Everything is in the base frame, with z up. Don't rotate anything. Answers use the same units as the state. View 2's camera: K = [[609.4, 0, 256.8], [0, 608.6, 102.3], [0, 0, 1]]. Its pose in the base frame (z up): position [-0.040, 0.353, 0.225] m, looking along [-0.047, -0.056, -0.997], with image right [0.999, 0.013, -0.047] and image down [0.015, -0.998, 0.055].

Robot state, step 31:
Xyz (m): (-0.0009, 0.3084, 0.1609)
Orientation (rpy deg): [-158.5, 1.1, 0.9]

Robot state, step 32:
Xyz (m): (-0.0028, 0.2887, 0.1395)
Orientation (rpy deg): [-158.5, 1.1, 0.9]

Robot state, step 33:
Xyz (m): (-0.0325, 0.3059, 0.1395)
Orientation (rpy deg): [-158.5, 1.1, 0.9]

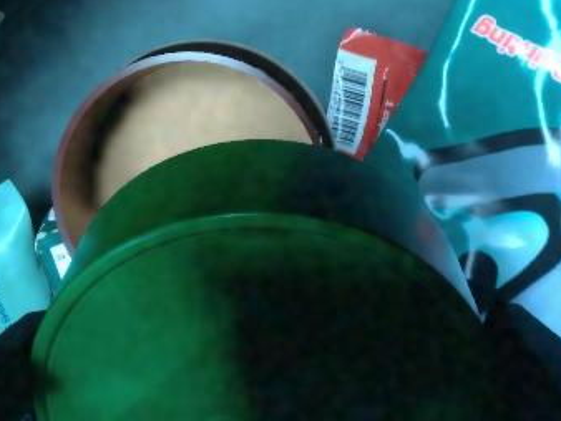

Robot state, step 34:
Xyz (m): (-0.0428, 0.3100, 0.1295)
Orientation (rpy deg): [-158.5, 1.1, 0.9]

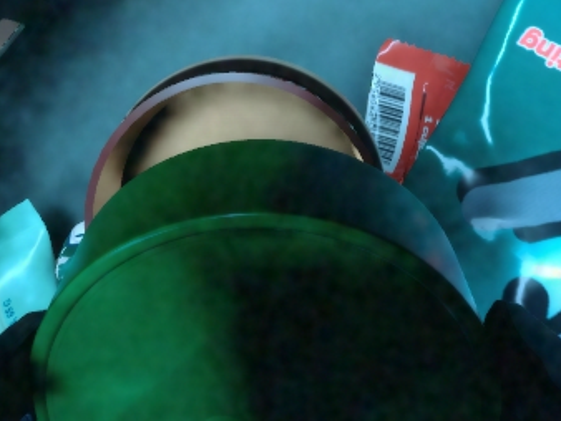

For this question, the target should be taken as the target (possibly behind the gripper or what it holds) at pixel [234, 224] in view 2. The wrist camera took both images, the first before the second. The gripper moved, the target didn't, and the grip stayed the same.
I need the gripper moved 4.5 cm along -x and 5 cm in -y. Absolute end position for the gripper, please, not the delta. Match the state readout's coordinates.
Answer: (-0.0878, 0.2600, 0.1295)
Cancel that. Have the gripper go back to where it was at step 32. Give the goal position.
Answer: (-0.0028, 0.2887, 0.1395)
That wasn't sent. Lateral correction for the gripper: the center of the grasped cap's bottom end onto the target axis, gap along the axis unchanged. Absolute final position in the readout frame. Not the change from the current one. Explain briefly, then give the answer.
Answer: Now at (-0.0428, 0.3100, 0.1295)
Move by (-0.0066, 0.0122, 0.0000)
x: -0.0428 - 0.0066 = -0.0494
y: 0.3100 + 0.0122 = 0.3222
z: 0.1295 + 0.0000 = 0.1295
So: (-0.0494, 0.3222, 0.1295)
